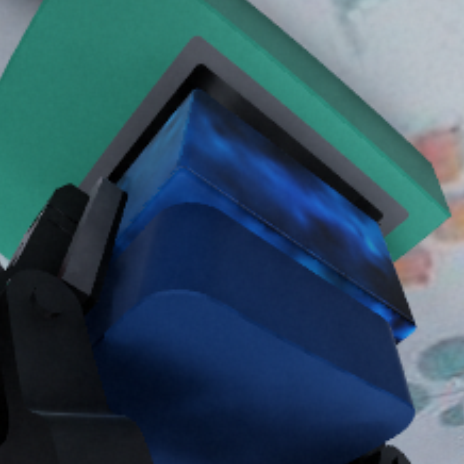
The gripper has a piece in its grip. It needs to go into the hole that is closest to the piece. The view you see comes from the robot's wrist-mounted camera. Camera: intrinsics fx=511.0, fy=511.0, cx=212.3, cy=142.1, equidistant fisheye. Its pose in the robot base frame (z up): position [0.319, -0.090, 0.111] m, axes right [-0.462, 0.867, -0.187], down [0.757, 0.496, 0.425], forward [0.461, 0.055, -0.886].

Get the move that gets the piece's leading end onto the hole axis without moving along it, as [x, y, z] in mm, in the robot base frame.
[-2.2, -1.5, 0.0]

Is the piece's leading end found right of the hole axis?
Yes

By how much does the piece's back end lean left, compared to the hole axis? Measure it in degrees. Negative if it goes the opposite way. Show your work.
Leading end at (218, 240)
50 mm back along its center line: (210, 392)
If it were straight, that would be at (172, 387)
The difference has a component of 38.0 px right
At about 5.15 px/mm, that's 38.0 / 5.15 = 7.4 mm
Its back end leans asin(7.4 / 50) = 9° that way, so its leading end points left
=> -9

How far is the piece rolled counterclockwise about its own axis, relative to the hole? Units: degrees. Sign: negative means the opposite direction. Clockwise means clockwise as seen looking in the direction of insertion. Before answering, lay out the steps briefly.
Across its leading end, its midline runs from (122, 176) to (302, 293)
Matched to the hole, that would run from (121, 177) to (302, 293)
So it's rolled about 1° clockwise
=> -1

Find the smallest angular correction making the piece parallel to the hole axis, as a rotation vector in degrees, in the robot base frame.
[8, 4, 0]

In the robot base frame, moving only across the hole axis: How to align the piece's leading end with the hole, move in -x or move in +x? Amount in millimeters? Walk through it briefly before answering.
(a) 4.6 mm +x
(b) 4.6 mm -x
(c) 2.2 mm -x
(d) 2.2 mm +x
Move right ≈ -0.9 mm, along [-0.25, 0.97, 0.00]
Move away from the camera ≈ -2.5 mm, along [0.97, 0.25, 0.00]
x: -0.9 × -0.25 + -2.5 × 0.97 = -2.2 mm
=> c

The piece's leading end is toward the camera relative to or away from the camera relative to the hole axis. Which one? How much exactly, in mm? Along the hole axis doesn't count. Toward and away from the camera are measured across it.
Away, 2.5 mm

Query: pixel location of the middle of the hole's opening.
(221, 218)

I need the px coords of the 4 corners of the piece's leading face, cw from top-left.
(196, 85), (380, 225), (233, 347), (64, 248)

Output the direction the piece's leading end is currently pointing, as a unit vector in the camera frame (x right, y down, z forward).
[0.04, -0.44, 0.90]

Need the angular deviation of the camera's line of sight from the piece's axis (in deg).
37°

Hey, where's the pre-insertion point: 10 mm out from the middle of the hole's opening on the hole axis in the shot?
(215, 239)

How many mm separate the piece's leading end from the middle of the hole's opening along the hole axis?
6.8 mm

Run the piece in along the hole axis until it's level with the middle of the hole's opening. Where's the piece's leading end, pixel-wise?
(222, 226)
